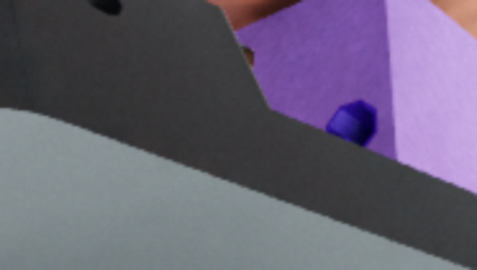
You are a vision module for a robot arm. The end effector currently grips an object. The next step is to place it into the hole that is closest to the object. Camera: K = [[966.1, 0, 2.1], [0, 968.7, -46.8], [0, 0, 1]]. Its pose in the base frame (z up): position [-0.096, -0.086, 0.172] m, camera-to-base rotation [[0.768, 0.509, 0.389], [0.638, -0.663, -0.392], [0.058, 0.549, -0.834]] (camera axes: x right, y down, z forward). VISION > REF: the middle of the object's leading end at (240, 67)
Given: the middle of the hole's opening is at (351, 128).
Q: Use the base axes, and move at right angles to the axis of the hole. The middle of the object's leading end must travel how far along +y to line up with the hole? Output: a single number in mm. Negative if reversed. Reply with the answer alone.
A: 2.1
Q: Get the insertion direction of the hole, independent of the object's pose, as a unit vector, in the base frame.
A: [1.00, 0.00, 0.00]
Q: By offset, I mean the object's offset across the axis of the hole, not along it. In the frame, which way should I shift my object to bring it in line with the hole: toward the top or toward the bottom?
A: top
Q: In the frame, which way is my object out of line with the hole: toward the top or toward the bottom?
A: bottom
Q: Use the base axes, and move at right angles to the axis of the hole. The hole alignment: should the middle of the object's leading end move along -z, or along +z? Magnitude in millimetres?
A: -z, 1.1 mm
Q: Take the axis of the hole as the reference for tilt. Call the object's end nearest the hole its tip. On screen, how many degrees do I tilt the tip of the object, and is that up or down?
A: 8°, down
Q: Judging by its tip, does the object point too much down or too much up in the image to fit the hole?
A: up
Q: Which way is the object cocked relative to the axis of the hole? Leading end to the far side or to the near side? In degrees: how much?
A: near side, 5 degrees
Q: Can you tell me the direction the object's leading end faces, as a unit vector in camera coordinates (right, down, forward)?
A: [0.86, 0.41, 0.30]
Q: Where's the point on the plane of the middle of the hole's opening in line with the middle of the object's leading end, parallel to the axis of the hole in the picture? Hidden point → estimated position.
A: (344, 139)
